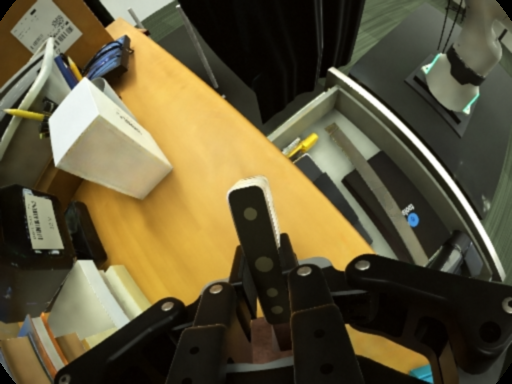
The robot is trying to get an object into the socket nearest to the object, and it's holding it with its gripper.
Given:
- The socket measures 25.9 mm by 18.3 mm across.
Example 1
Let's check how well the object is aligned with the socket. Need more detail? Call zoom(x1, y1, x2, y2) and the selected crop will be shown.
zoom(150, 114, 420, 384)
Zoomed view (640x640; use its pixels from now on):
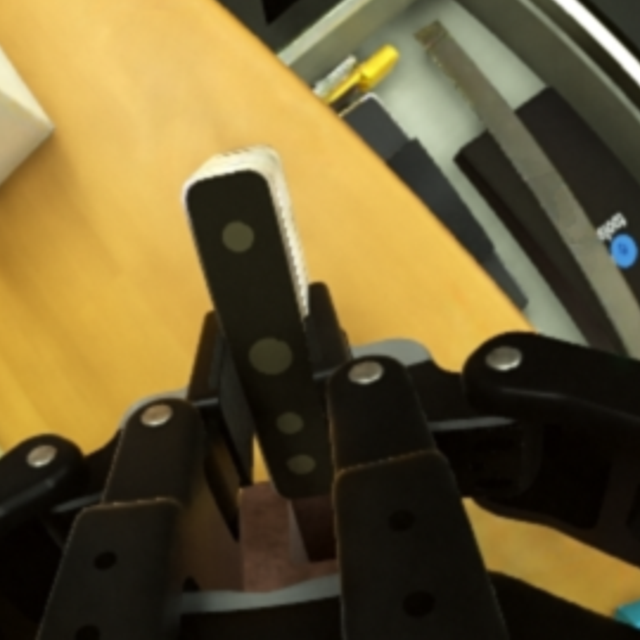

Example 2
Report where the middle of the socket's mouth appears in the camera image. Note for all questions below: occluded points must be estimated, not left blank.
(323, 522)

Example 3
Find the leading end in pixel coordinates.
(312, 465)

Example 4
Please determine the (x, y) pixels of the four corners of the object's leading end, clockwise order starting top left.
(285, 439), (338, 431), (342, 495), (281, 503)

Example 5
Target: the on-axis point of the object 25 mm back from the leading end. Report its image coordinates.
(291, 391)

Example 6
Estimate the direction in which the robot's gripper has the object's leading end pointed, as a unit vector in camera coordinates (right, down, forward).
[0.24, 0.95, 0.19]

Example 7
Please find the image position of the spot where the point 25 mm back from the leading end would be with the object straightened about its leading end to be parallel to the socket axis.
(292, 391)

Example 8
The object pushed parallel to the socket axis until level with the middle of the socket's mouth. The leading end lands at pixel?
(321, 500)

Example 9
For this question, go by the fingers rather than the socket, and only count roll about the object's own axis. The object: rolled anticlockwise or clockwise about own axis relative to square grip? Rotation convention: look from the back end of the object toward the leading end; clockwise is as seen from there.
Clockwise

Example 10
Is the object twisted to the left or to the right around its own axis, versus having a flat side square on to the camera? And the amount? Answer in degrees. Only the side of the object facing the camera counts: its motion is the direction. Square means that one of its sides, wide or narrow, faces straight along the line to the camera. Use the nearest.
Left, 10.0°

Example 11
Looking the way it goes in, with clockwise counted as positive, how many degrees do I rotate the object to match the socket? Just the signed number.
-4.0

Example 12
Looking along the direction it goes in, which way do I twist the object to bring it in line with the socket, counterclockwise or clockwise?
Twist it 4.0° counterclockwise.

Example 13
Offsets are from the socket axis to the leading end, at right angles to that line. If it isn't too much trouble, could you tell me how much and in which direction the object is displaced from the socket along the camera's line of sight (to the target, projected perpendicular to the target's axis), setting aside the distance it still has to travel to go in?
8.4 mm away from the camera
